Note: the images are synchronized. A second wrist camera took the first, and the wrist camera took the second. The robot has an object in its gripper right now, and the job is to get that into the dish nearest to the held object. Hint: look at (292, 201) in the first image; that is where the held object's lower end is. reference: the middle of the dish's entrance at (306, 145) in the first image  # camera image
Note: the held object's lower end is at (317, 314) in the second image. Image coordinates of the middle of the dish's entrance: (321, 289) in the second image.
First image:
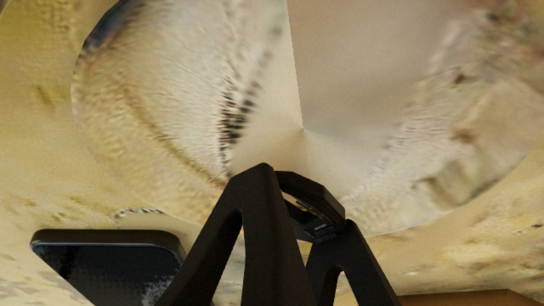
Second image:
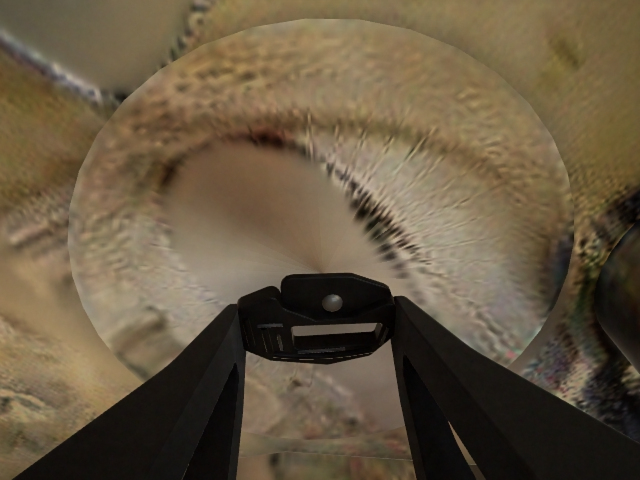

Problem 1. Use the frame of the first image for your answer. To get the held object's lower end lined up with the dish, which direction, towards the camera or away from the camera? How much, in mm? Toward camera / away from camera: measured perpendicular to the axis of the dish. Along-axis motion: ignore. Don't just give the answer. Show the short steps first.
The first image: leading end at (292, 201), dish at (306, 145)
The second image: leading end at (317, 314), dish at (321, 289)
Let g be the gap along the axis, d the offset away from the first image's camera, and s the offset to the right in the first image
s ≈ -3.9 mm
In the first image it looks 17.8 mm out along the axis: 0.8 g + 0.6 d + 0.01 s = 17.8
In the second image it looks 6.2 mm out along the axis: 0.62 g - 0.53 d + 0.58 s = 6.2
Solving: g = 18.3 mm, d = 5.4 mm
Answer: Towards, 5.4 mm
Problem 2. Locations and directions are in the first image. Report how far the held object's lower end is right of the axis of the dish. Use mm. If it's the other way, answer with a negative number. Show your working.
Leading end at (292, 201), dish at (306, 145)
Gap along the axis ≈ 18.2 mm
Pushed straight in, it lands at (294, 154)
Its miss has a component of 11.7 px left
Scale that way ≈ 3.03 px/mm
Offset = 11.7 / 3.03 = 3.9 mm
Answer: -3.9
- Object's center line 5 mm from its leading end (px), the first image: (292, 215)
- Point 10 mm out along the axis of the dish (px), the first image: (305, 170)
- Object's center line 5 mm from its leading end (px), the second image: (318, 327)
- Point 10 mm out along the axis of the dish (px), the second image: (323, 311)
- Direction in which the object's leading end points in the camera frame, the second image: [-0.05, -0.54, 0.84]
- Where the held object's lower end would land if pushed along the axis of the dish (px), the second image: (314, 272)
